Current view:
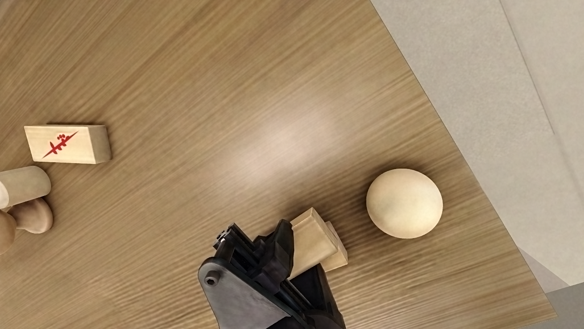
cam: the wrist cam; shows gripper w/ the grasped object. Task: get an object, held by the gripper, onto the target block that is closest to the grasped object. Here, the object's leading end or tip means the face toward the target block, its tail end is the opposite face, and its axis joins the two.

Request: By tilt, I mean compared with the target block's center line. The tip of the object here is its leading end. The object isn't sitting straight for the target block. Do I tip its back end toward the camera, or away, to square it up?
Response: Away
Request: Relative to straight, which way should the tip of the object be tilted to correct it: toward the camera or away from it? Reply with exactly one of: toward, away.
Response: toward
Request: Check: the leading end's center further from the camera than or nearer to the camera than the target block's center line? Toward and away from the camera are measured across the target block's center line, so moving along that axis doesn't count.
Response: Nearer
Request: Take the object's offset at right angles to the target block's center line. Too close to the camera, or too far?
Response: Too close.
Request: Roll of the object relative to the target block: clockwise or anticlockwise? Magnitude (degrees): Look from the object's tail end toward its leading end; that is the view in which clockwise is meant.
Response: Anticlockwise, 8°
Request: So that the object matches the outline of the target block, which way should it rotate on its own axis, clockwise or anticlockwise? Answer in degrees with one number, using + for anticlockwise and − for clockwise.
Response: -8
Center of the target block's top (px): [284, 268]
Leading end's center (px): [291, 244]
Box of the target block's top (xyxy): [226, 229, 349, 301]
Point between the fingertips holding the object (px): [291, 249]
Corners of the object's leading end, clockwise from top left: [248, 249], [312, 206], [338, 239], [272, 279]
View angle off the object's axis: 32°
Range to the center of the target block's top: 19.2 cm
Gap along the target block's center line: 2 mm
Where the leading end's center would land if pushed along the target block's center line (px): [292, 243]
